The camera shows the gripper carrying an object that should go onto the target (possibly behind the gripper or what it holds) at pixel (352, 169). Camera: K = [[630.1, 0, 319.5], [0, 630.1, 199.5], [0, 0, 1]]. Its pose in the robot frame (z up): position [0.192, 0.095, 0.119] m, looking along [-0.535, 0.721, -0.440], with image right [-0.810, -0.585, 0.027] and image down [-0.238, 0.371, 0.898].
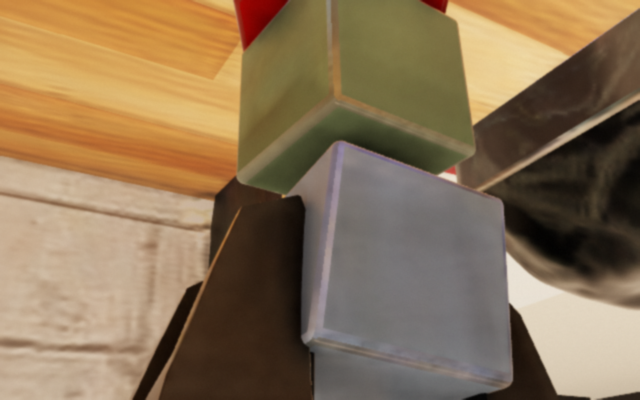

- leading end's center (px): (373, 211)
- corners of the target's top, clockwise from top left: (231, 182), (336, 97), (480, 156), (363, 220)
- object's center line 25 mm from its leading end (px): (370, 365)
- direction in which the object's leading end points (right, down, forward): [0.06, -0.84, 0.53]
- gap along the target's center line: 7.9 mm
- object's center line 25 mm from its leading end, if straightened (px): (384, 370)
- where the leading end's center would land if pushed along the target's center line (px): (370, 168)

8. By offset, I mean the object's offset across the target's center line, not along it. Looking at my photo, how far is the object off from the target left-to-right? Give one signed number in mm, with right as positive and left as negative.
+2.9 mm

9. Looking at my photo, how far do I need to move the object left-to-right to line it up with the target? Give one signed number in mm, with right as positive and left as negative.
-2.9 mm

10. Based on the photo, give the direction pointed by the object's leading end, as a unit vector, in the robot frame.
[-0.13, 0.04, -0.99]

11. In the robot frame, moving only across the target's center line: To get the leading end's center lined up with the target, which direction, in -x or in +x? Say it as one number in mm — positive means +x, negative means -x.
+2.2

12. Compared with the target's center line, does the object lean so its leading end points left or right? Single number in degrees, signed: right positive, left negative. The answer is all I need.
+4

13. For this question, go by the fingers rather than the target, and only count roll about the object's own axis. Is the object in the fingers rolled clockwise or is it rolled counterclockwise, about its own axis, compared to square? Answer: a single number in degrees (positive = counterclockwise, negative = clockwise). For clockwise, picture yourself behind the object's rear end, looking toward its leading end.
+1

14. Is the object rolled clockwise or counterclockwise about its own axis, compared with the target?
counterclockwise

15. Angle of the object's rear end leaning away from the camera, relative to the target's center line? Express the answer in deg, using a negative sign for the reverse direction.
-7

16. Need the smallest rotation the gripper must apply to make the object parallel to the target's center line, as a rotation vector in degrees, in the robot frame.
[-2, -8, 0]

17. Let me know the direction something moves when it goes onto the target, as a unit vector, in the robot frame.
[0.00, 0.00, -1.00]

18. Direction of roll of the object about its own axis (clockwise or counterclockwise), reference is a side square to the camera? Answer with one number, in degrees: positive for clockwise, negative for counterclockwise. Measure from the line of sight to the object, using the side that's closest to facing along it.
+31
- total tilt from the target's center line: 8°
